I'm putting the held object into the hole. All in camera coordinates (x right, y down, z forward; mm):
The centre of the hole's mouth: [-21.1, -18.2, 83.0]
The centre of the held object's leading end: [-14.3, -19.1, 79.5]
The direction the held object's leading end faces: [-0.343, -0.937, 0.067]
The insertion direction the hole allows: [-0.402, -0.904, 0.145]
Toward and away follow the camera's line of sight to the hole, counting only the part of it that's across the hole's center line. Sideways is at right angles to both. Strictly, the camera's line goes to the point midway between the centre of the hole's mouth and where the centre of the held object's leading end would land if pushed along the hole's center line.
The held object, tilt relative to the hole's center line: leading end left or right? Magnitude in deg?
Right, 3°

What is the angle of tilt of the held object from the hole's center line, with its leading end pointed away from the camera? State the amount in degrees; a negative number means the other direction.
-5

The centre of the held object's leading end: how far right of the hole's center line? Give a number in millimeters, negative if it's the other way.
6

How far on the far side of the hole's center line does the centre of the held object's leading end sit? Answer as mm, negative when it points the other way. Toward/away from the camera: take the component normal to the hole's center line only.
-4
